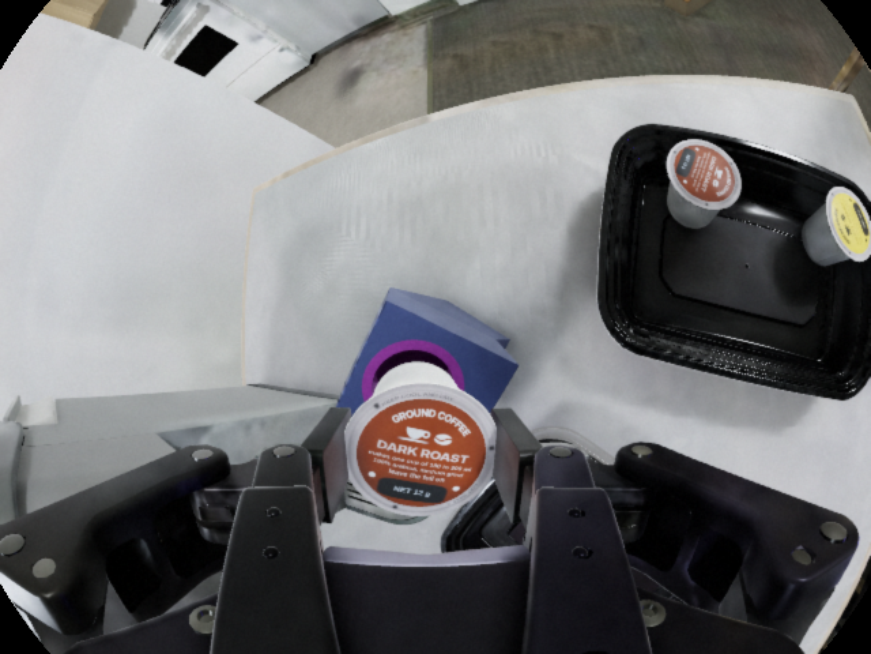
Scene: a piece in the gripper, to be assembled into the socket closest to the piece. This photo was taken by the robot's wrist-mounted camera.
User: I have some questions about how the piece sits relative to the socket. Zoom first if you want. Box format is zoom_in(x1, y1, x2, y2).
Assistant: zoom_in(320, 270, 540, 490)
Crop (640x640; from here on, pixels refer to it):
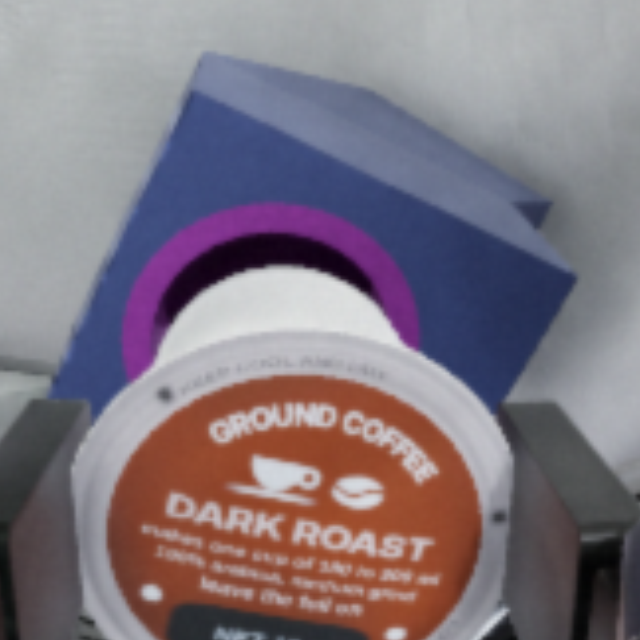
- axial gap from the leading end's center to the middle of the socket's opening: 27 mm
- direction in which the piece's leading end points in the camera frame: [-0.09, -0.19, 0.98]
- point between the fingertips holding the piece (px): [294, 479]
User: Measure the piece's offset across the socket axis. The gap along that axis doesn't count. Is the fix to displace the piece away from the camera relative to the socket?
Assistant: Yes
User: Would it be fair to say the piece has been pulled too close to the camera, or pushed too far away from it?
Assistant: pulled
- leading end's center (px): [280, 383]
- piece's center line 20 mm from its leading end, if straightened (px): [287, 450]
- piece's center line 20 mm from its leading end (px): [286, 443]
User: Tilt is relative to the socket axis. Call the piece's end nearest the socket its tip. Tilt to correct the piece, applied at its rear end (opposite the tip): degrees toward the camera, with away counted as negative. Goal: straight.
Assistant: -3°
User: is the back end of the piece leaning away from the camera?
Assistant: no
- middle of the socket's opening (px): [271, 346]
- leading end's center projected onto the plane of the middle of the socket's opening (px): [274, 314]
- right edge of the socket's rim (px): [390, 336]
